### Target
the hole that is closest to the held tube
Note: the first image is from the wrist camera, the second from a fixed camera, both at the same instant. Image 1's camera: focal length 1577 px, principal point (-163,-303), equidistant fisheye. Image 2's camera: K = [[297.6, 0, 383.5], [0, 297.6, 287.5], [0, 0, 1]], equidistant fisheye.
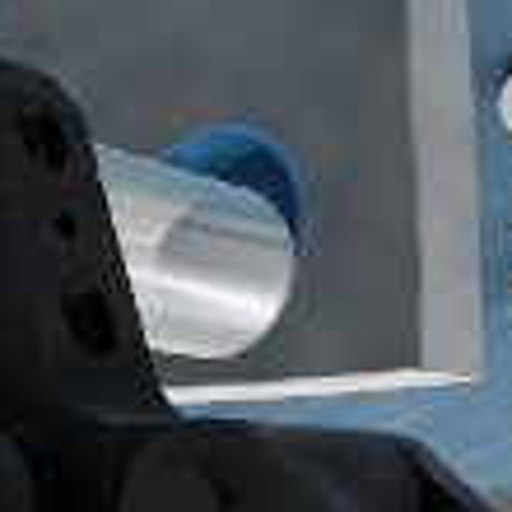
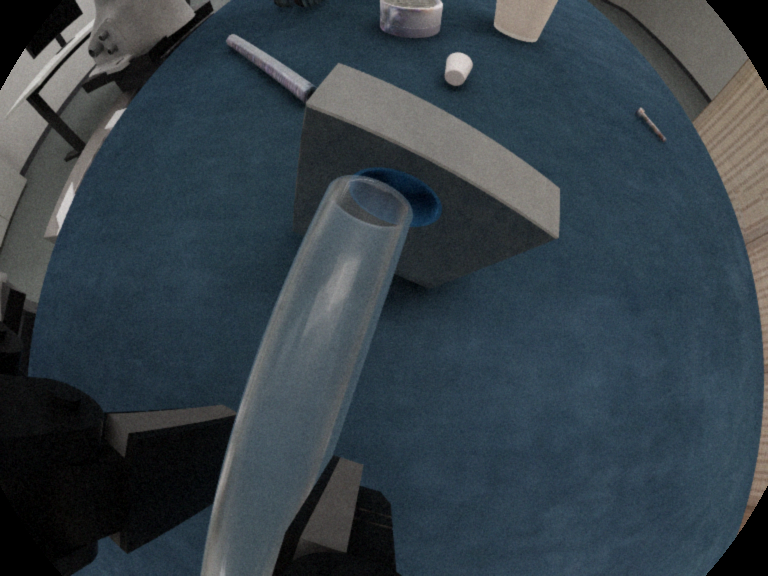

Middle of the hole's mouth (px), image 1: (215,224)
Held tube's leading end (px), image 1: (220,272)
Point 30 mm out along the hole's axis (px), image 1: (72,185)
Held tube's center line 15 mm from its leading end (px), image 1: (149,256)
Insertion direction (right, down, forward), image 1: [0.72, 0.39, 0.58]
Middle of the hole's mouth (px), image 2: (394,200)
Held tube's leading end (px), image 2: (370,203)
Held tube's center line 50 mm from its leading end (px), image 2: (290,416)
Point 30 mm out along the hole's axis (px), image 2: (357,302)
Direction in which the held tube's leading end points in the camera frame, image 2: [0.31, -0.91, 0.28]
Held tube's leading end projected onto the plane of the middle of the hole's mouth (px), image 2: (381,175)
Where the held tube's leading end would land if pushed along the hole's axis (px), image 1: (258,280)

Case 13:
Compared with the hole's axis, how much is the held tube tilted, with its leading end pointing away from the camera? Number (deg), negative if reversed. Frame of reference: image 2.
0.2

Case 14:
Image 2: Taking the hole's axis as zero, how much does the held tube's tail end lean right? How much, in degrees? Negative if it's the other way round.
-0.3

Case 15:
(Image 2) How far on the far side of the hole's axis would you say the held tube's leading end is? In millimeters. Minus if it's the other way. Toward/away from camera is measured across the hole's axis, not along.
-9

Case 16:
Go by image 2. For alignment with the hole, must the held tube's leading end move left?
No

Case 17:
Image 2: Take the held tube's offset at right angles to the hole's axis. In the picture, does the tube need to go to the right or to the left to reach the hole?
It needs to go to the right.

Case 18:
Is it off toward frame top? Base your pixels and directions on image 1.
No

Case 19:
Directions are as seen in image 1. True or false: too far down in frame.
True
